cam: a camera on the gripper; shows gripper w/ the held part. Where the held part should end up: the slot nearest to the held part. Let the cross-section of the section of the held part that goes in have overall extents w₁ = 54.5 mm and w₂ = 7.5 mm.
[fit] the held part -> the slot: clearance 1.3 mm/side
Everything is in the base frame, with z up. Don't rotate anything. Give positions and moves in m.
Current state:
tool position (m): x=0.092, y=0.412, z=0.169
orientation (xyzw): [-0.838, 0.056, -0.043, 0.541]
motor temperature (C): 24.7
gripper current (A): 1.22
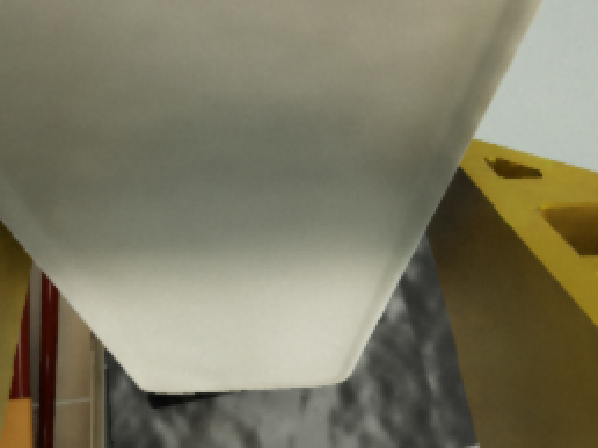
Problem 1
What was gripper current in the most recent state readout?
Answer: 1.22 A
